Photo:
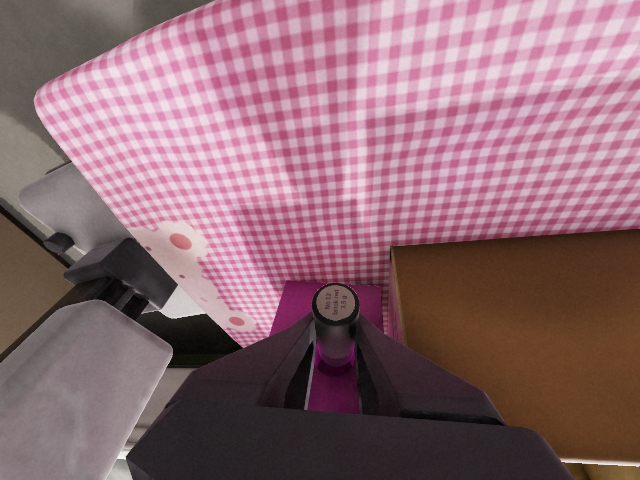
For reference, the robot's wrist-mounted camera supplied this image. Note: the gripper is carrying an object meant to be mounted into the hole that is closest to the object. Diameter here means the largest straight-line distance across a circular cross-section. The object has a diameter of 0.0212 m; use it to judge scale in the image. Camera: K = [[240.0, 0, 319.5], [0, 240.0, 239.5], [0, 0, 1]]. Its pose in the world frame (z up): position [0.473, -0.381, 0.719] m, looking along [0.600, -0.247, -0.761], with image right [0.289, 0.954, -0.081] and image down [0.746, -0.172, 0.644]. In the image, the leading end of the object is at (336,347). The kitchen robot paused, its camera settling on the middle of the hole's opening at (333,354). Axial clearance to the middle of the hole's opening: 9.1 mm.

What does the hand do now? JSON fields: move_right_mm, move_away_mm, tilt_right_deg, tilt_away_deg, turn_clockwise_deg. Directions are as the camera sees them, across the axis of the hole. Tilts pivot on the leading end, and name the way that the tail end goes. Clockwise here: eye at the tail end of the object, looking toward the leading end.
{"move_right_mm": -1.6, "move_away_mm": 0.2, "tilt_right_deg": -1, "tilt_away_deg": 6, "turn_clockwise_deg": 0}
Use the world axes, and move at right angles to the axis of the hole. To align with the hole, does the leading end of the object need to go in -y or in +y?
-y
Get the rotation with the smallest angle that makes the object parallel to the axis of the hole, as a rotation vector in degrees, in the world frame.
[-1, -6, 1]
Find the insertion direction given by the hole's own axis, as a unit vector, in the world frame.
[0.97, -0.23, 0.00]
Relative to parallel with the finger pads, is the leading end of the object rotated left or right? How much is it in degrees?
0°
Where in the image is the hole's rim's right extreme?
(354,353)
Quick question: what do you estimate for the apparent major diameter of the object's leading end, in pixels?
37
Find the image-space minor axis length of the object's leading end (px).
35
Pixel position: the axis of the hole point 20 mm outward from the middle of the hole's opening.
(332,337)
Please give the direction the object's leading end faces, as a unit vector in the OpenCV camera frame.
[0.05, 0.69, 0.72]
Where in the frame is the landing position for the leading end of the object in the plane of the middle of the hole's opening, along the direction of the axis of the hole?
(336,354)
